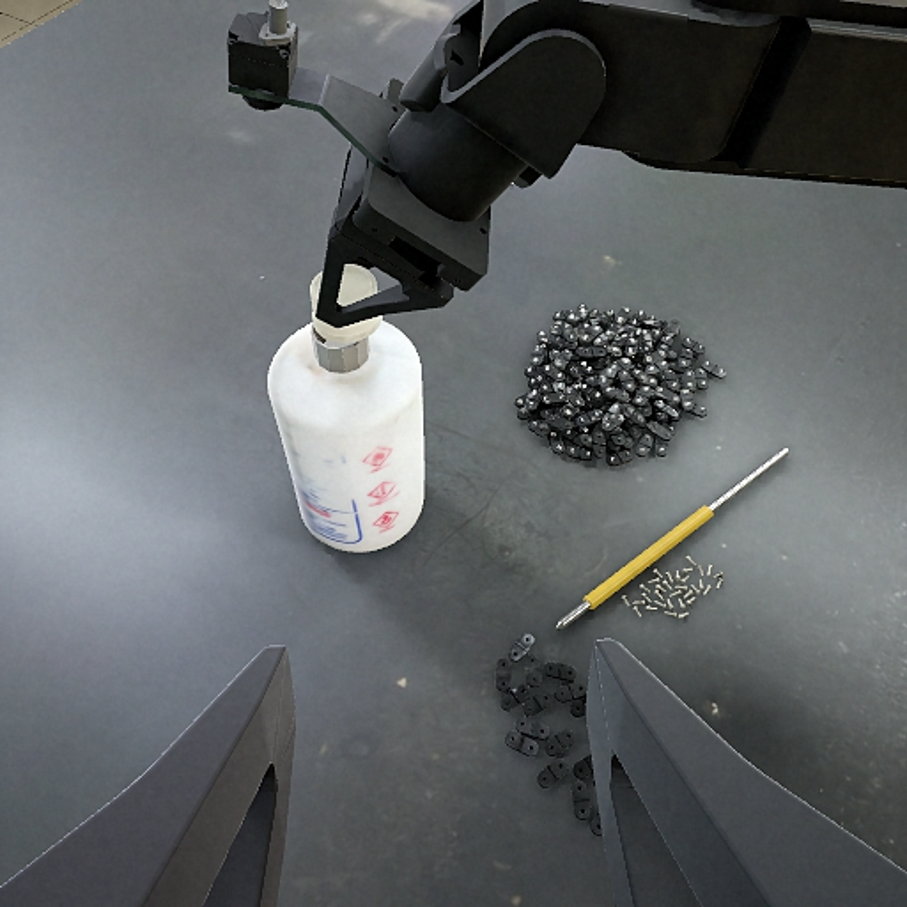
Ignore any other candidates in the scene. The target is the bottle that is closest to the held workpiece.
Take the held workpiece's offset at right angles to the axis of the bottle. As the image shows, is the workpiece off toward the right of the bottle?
Yes
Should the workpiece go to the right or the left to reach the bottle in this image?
The left
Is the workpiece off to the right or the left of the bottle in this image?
The right
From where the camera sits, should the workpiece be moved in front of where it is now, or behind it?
in front
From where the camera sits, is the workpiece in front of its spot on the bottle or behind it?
behind
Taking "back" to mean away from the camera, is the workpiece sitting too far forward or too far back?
too far back
